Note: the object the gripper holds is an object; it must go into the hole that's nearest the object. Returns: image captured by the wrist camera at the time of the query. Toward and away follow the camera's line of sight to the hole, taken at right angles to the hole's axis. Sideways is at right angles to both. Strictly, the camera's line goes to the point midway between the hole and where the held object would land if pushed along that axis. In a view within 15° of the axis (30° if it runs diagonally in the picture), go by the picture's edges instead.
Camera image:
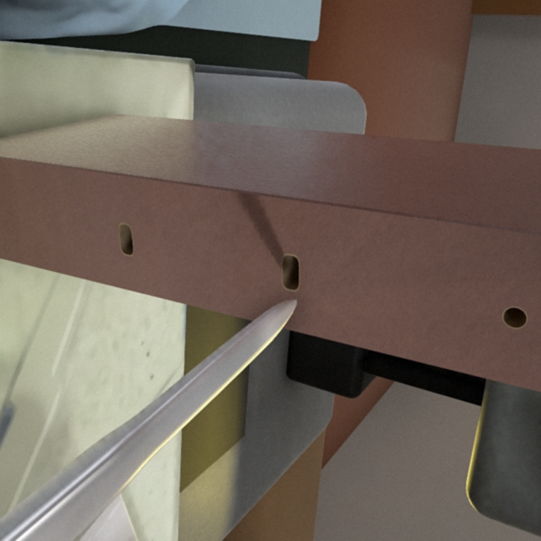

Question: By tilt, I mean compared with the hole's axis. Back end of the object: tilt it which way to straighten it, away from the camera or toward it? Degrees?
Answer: Away from the camera, 7°

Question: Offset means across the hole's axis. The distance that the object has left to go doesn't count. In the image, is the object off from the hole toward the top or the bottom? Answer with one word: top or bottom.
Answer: bottom

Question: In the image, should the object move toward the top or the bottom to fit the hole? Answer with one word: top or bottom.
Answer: top
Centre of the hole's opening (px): [290, 272]
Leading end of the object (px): [296, 301]
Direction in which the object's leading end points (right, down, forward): [0.40, -0.28, 0.87]
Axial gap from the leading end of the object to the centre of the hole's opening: 2 mm
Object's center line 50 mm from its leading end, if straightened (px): [93, 472]
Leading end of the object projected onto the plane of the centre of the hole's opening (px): [302, 296]
